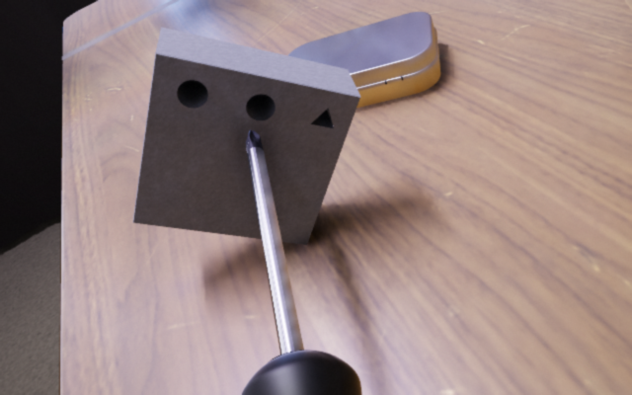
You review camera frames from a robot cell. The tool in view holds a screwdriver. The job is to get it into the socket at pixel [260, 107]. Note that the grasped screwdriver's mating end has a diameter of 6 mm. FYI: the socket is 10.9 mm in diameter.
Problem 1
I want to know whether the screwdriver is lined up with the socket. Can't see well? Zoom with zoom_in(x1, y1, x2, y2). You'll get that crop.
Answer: zoom_in(200, 70, 310, 180)
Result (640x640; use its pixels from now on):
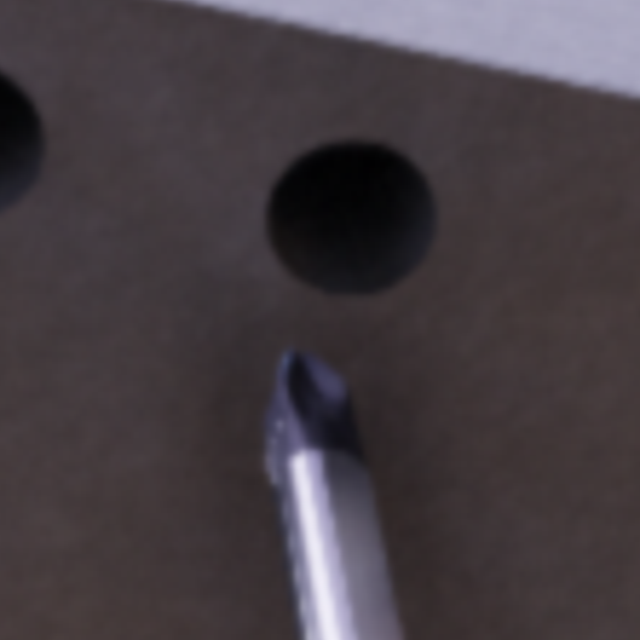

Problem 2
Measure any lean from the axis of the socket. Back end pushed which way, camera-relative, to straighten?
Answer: Toward the camera.

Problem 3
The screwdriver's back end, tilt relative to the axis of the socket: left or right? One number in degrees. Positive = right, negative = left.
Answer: 2

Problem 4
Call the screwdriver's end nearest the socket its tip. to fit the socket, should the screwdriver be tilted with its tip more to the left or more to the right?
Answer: right

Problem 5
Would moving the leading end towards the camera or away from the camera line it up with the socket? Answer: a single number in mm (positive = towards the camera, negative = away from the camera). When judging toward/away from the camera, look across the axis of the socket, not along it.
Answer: 8.1

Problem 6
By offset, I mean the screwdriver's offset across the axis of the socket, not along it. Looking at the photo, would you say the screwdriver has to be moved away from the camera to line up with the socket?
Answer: No

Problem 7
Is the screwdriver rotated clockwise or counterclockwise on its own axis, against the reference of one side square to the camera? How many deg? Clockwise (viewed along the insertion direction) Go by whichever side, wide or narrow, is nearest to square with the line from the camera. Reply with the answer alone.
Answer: 21° clockwise
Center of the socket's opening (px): (351, 219)
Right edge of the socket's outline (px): (437, 210)
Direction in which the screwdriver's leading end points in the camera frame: [-0.19, -0.66, 0.73]
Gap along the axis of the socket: 2.6 mm
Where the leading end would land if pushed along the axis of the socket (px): (295, 339)
